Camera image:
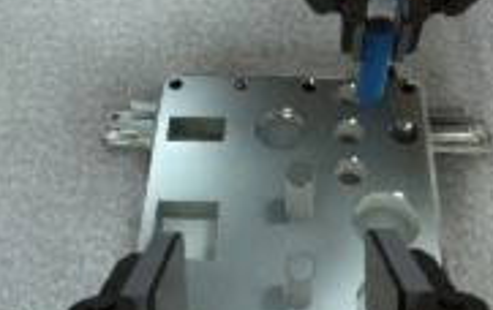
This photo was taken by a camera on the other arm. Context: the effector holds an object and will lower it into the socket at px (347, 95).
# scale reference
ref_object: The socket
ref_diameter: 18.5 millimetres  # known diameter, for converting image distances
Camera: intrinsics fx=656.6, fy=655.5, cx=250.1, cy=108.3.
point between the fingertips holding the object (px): (376, 43)
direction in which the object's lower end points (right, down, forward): [0.04, 0.60, 0.80]
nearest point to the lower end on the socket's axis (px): (348, 88)
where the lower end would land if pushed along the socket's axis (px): (367, 99)
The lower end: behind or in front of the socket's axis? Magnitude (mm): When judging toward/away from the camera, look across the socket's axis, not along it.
Unclear from this view: somewhere between 4 mm in front and 6 mm behind. I'd look again from closer, or from another side.
